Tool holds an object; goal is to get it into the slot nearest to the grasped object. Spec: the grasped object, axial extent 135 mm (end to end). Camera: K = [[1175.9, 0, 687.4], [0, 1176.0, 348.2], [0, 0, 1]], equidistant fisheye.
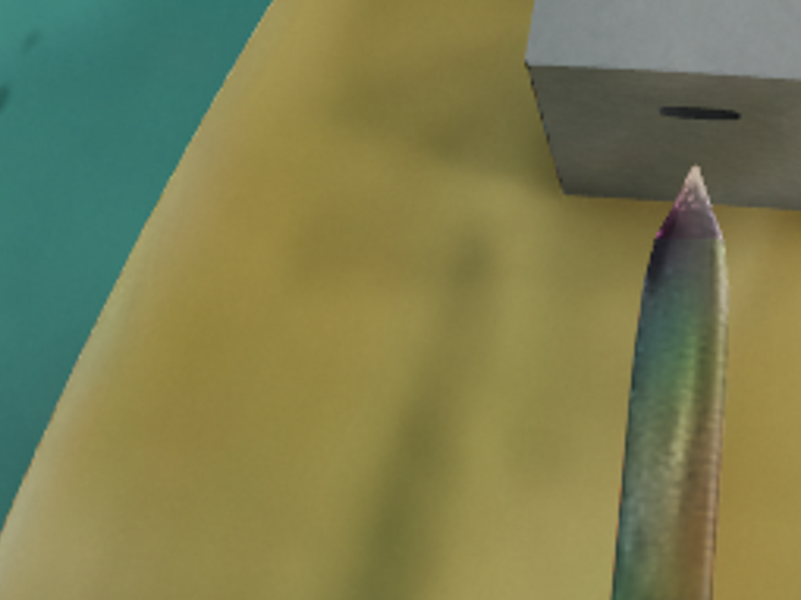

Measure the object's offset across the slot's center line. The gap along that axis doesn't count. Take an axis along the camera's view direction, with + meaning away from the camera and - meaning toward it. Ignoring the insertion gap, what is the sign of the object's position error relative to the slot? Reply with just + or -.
-
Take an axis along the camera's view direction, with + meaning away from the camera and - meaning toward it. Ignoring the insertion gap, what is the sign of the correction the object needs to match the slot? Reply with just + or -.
+
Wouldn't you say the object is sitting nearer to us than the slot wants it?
Yes
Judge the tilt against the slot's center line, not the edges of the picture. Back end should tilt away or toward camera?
away
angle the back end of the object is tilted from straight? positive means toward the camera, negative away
+9°
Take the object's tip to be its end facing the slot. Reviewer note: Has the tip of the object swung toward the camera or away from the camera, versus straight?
The tip has swung 9° away from the camera.
